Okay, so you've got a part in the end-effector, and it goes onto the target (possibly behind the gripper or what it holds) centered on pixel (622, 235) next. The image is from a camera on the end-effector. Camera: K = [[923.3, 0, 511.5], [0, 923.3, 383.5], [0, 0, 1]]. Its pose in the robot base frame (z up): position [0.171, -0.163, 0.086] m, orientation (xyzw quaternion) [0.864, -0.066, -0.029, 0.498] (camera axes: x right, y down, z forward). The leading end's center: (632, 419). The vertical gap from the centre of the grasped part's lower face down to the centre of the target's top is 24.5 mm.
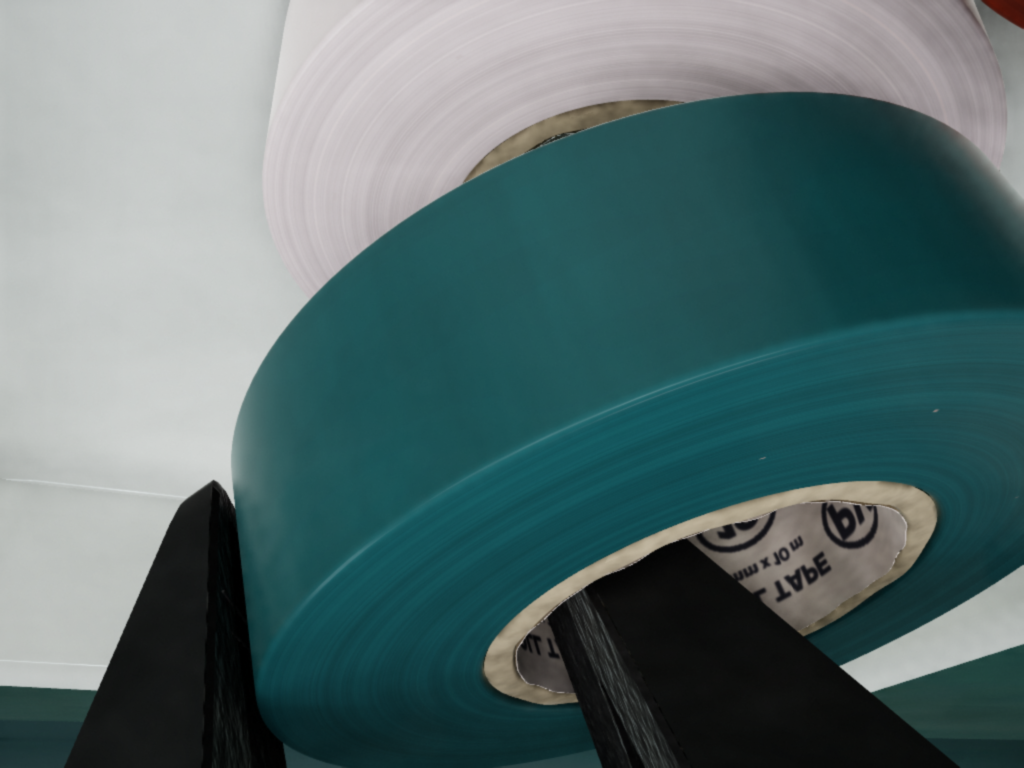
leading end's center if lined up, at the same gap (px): (642, 438)
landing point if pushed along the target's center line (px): (613, 211)
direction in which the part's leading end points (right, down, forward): [-0.26, -0.78, 0.56]

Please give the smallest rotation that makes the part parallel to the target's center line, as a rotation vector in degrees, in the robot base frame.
[3, -15, 0]

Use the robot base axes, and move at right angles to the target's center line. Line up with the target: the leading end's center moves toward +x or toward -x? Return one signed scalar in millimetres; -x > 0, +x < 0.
-1

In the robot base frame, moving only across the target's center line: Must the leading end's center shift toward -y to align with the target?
yes

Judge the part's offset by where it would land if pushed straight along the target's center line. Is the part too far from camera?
No

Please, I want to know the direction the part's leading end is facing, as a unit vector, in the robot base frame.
[-0.26, -0.06, -0.96]

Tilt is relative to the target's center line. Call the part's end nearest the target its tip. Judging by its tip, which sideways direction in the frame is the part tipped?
Left

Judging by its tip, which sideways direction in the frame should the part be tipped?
Right
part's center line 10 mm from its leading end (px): (671, 514)

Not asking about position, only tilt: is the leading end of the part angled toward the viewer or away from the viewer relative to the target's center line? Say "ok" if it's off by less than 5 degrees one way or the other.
ok
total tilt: 15 degrees
